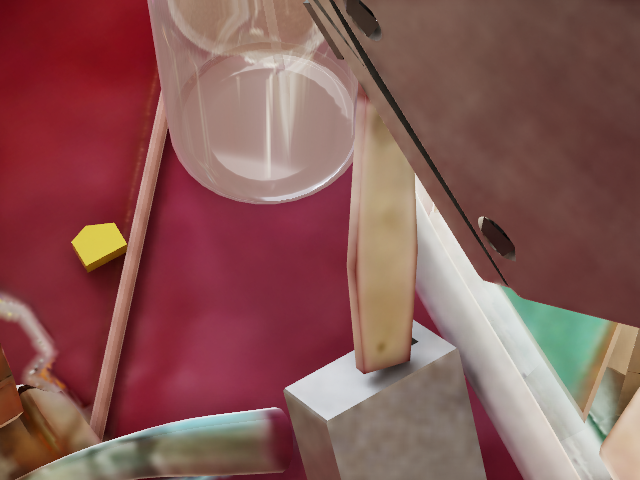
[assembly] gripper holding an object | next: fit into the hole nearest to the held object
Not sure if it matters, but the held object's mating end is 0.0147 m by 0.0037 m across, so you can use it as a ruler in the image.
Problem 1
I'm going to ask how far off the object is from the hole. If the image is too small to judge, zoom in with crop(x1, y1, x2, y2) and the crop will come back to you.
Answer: crop(270, 140, 600, 470)
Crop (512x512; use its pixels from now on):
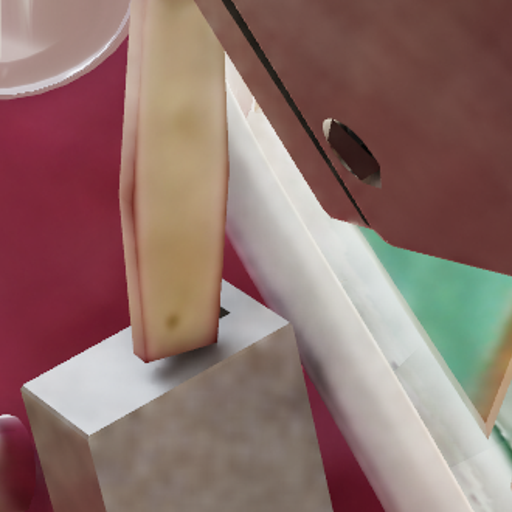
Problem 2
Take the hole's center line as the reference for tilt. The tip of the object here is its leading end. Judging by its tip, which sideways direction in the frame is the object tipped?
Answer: Left
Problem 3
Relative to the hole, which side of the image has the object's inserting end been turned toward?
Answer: Left
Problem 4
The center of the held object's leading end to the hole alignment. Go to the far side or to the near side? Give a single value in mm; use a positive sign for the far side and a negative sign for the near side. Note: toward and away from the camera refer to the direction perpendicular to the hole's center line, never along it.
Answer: +6.6
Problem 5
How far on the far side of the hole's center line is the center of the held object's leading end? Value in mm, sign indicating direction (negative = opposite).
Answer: -6.6
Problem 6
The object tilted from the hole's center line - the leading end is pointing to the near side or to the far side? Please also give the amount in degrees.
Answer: 6° to the near side
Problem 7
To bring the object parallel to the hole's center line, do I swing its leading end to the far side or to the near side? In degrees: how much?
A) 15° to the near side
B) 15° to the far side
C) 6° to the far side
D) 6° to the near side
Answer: C
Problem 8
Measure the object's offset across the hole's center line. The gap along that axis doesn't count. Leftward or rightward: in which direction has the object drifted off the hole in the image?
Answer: Leftward
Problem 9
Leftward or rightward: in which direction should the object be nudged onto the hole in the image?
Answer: Rightward
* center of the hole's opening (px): (181, 330)
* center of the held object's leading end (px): (175, 349)
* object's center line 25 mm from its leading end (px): (176, 197)
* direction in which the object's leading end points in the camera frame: [0.00, 0.92, 0.40]
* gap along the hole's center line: 1.3 mm
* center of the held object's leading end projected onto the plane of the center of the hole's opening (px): (177, 356)
